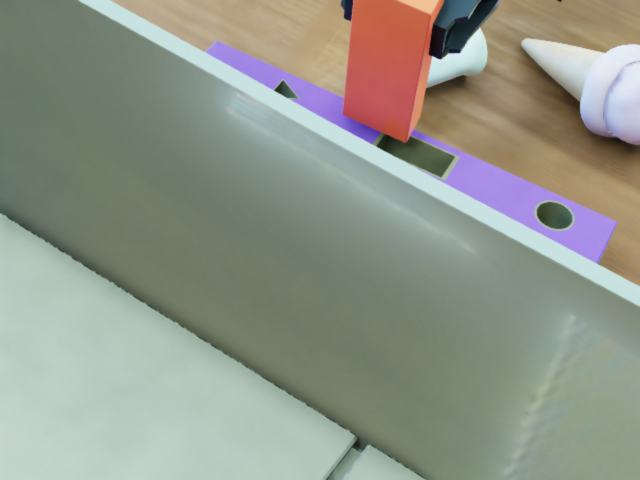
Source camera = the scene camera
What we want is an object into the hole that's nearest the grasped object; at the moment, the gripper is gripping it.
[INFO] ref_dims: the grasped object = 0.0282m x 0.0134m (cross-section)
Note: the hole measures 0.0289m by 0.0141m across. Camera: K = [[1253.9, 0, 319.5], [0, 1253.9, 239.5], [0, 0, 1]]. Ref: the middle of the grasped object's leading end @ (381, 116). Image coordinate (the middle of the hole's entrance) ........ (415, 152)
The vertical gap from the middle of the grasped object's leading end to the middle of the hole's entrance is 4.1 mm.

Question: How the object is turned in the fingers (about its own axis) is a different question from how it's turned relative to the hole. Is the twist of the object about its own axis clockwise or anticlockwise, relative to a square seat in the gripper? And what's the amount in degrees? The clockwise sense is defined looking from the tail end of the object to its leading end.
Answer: clockwise, 1 deg
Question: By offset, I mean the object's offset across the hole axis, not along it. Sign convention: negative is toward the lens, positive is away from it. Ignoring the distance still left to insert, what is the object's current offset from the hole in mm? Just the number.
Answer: 10.9
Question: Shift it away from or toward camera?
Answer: Toward
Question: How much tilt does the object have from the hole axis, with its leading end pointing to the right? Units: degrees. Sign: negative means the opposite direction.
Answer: 2
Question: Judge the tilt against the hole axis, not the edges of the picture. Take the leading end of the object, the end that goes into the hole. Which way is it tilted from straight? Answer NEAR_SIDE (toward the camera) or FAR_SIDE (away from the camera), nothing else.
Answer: FAR_SIDE
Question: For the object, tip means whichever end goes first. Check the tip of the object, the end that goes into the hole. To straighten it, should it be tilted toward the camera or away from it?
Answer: Toward the camera
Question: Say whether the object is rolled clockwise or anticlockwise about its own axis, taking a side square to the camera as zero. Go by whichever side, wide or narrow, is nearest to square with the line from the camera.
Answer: clockwise
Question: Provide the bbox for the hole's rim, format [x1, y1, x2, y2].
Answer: [375, 127, 455, 177]
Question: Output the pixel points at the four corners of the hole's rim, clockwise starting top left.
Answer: (390, 127), (455, 156), (441, 177), (375, 147)
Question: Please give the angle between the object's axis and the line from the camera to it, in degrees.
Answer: 31 deg
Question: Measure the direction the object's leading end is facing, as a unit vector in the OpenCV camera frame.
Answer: [-0.03, 0.42, 0.91]
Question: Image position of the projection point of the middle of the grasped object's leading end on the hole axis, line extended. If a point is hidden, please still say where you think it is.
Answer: (417, 144)
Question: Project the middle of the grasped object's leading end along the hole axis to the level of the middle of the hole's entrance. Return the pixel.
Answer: (379, 123)
